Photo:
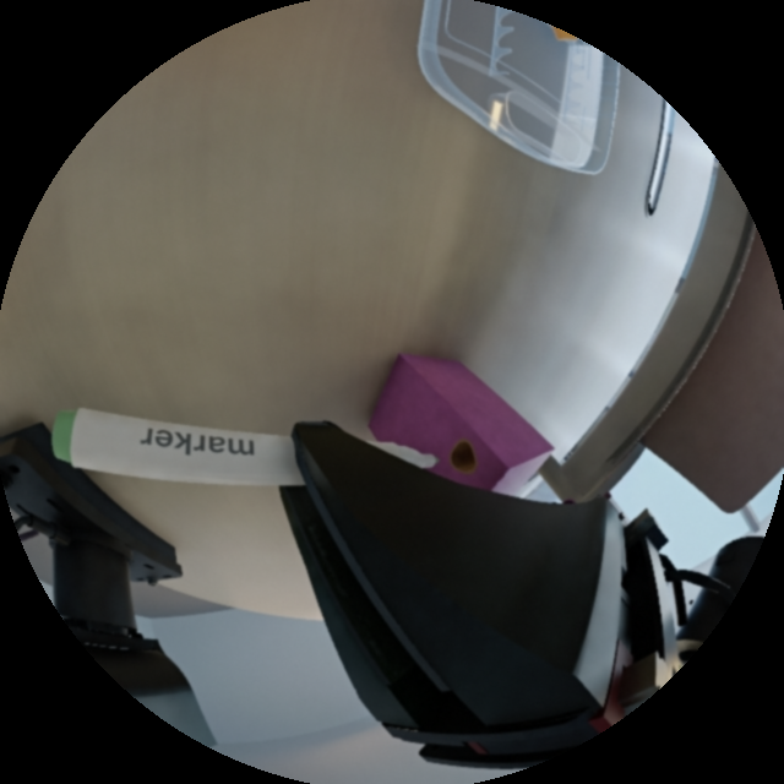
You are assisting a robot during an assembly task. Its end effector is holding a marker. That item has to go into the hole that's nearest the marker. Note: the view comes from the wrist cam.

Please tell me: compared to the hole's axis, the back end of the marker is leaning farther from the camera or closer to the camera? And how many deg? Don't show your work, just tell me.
8 degrees closer
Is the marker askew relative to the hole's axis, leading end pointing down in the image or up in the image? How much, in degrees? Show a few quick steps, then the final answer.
Leading end at (438,460)
50 mm back along its center line: (324,462)
If it were straight, that would be at (316,481)
The difference has a component of 17.0 px up in the image
At about 3.52 px/mm, that's 17.0 / 3.52 = 4.8 mm
Its back end leans asin(4.8 / 50) = 6° that way, so its leading end points down in the image
Final answer: 6 degrees down
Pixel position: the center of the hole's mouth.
(463,457)
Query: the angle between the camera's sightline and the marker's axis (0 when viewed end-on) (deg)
38
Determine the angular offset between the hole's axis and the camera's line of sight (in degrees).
40
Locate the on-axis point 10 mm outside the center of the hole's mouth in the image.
(447,461)
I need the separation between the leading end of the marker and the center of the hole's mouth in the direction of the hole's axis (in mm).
14.3
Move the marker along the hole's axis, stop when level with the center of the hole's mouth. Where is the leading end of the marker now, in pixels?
(461,454)
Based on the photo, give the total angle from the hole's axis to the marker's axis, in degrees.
10
